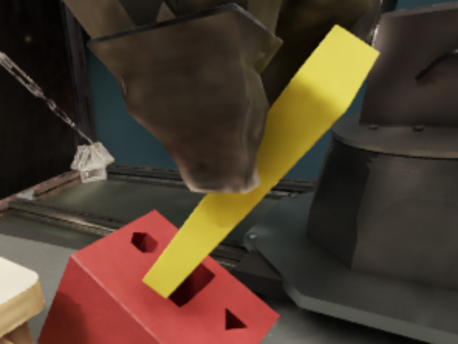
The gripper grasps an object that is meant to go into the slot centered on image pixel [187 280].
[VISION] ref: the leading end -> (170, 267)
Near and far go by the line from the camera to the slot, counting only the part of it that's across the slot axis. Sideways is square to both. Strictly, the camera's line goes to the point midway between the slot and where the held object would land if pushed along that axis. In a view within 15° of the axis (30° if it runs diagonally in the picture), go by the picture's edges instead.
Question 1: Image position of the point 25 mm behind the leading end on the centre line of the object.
(205, 225)
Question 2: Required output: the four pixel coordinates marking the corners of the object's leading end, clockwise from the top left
(176, 236), (198, 252), (164, 300), (140, 282)
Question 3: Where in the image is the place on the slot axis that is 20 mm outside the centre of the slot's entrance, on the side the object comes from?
(215, 243)
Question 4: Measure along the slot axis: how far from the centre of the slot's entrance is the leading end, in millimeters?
9 mm
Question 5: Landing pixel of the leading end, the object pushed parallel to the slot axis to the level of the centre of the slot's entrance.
(159, 283)
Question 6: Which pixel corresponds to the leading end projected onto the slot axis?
(199, 264)
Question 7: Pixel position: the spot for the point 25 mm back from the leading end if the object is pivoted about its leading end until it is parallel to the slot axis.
(208, 213)
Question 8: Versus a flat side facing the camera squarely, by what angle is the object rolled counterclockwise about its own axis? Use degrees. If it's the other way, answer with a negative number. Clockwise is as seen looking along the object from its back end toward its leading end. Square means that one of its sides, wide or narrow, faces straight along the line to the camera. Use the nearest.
2
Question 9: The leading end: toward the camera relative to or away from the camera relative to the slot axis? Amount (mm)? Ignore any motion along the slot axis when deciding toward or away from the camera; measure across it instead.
Toward, 10 mm
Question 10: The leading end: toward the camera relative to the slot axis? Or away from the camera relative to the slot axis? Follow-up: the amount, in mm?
Toward, 10 mm
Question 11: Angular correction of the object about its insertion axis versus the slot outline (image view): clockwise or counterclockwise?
clockwise
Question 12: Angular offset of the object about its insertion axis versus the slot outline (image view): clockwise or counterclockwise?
counterclockwise
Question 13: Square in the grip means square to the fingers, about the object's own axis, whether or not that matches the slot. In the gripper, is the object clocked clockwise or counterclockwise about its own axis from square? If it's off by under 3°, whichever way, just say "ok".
Counterclockwise
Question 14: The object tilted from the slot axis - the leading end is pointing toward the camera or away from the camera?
Away
